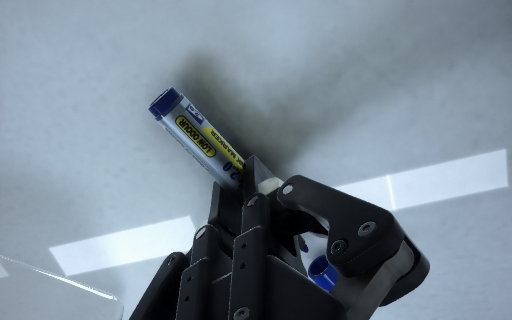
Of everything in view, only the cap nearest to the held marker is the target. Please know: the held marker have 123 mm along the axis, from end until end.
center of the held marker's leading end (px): [307, 251]
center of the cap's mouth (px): [319, 265]
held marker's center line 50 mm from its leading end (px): [255, 196]
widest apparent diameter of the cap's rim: 23 px
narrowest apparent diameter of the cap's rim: 13 px
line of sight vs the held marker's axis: 54.0°
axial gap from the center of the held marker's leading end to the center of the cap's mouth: 11.0 mm
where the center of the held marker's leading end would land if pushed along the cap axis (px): [318, 263]
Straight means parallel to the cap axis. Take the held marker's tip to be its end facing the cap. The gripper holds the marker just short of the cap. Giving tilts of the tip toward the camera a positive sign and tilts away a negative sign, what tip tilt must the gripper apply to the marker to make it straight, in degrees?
+4.5°
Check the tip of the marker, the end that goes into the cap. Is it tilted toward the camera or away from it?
Away from it
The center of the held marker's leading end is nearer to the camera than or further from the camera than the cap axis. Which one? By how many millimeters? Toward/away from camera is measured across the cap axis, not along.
further, 2.4 mm
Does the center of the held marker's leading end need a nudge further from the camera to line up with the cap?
no
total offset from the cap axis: 2.4 mm
